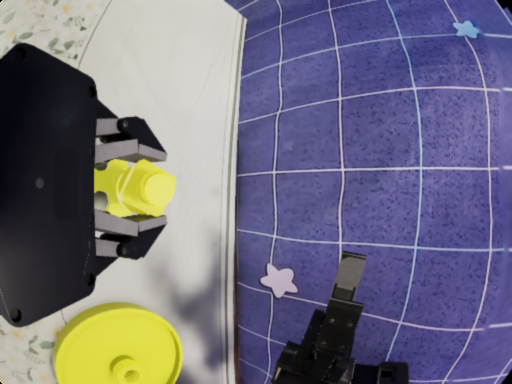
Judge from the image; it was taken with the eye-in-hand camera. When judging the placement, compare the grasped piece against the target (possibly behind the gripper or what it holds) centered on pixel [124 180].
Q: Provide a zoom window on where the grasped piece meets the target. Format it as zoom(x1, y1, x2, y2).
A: zoom(100, 140, 200, 240)
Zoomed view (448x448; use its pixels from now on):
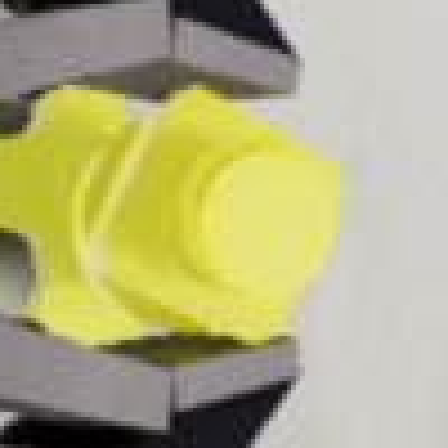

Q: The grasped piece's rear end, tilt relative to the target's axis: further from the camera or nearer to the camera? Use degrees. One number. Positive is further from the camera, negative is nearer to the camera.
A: -15

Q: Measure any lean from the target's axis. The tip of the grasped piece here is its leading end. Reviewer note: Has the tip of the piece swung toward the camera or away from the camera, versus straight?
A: The tip has swung 15° away from the camera.

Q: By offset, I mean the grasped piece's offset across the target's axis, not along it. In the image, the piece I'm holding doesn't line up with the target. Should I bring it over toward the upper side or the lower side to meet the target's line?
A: upper
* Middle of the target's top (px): (111, 180)
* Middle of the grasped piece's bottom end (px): (163, 221)
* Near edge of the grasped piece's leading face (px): (71, 232)
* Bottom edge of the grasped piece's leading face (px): (174, 316)
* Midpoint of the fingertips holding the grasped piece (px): (230, 217)
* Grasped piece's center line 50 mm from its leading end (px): (207, 217)
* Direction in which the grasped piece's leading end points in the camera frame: [-0.64, 0.00, 0.77]
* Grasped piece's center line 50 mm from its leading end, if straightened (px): (277, 215)
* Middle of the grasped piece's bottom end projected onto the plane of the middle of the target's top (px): (112, 223)
